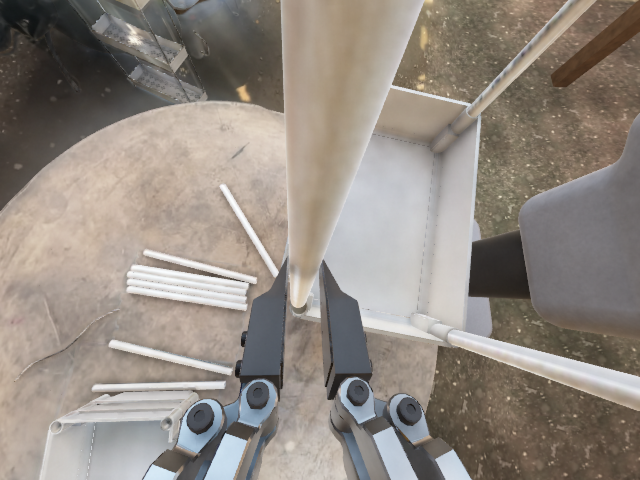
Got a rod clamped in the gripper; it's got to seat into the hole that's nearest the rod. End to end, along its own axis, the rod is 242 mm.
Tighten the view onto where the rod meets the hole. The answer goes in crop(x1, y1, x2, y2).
crop(260, 250, 360, 350)
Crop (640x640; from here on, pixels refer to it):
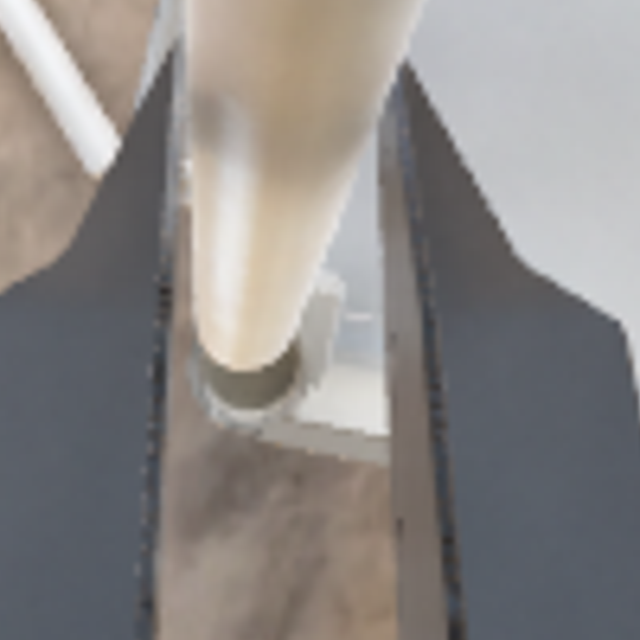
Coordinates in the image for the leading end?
[246, 318]
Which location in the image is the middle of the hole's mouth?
[250, 368]
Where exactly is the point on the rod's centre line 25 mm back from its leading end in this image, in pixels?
[250, 290]
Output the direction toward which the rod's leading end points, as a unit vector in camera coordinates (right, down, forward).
[-0.10, 0.36, 0.93]
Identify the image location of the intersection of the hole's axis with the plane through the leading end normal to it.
[250, 373]
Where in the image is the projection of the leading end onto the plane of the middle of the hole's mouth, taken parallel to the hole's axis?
[246, 315]
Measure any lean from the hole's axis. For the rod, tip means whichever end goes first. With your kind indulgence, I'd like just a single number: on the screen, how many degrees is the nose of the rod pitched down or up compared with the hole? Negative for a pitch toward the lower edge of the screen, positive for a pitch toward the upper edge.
-10°
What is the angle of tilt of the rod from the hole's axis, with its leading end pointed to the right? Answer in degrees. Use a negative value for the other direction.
-1
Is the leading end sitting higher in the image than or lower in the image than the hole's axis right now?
higher
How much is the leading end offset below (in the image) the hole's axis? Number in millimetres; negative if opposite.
-7.5
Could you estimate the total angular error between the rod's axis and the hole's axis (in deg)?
10
